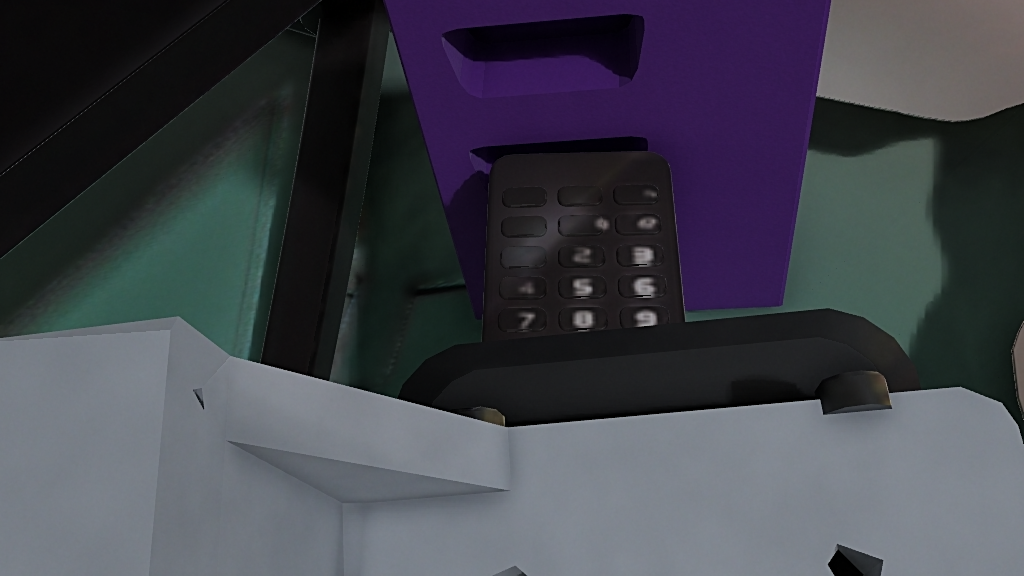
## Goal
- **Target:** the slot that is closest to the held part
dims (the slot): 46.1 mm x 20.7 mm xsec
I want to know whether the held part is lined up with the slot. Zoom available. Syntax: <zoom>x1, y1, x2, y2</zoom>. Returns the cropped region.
<zoom>350, 0, 690, 340</zoom>
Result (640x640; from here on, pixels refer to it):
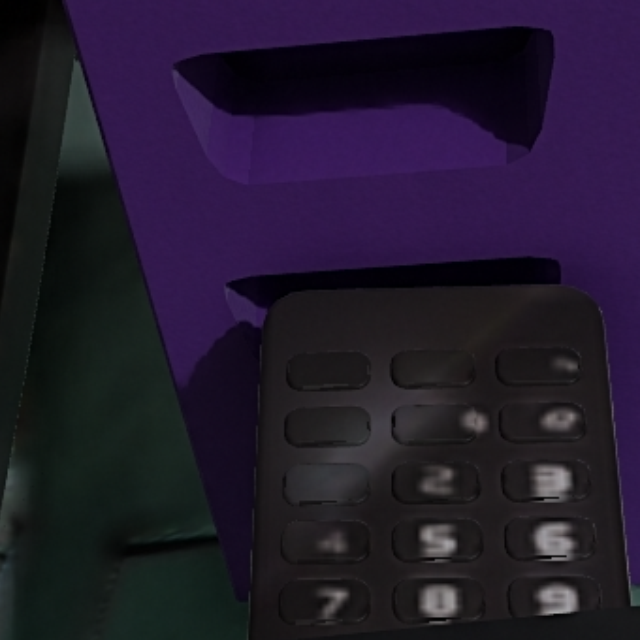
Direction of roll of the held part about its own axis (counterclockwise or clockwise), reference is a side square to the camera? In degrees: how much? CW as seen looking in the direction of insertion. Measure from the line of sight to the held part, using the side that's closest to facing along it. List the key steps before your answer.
Across its leading end, its midline runs from [283, 330] to [580, 323]
Square to the camera, that would run from [283, 331] to [580, 321]
So it's rolled about 1° clockwise
=> clockwise, 1 degree
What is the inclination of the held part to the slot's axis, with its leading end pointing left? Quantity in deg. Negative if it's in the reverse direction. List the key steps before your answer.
Leading end at [431, 326]
30 mm back along its center line: [435, 505]
If it were straight, that would be at [430, 495]
The difference has a component of 4.8 px right
At about 7.84 px/mm, that's 4.8 / 7.84 = 0.6 mm
Its tail end leans asin(0.6 / 30) = 1° that way, so its leading end points left
=> 1
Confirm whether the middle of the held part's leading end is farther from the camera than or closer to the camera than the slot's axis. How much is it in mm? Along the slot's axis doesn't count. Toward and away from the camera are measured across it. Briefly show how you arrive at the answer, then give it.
Leading end at [431, 326], slot at [395, 320]
Gap along the axis ≈ 3.4 mm
Pushed straight in, it lands at [431, 309]
Its miss has a component of 11.3 px closer to the camera
Scale that way ≈ 5.11 px/mm
Offset = 11.3 / 5.11 = 2.2 mm
=> closer, 2.2 mm
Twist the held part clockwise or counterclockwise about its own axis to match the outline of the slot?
counterclockwise
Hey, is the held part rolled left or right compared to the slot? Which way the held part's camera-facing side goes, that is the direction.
right
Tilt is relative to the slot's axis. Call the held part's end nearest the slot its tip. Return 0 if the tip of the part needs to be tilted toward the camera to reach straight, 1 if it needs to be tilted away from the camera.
1
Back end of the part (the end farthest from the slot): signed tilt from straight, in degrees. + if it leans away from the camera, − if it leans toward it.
4°
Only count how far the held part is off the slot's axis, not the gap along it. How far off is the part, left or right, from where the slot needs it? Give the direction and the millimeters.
4.9 mm right
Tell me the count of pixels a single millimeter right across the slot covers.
7.1
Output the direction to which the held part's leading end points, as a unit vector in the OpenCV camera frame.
[0.02, -0.84, 0.55]
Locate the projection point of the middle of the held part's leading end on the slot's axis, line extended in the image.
[395, 338]
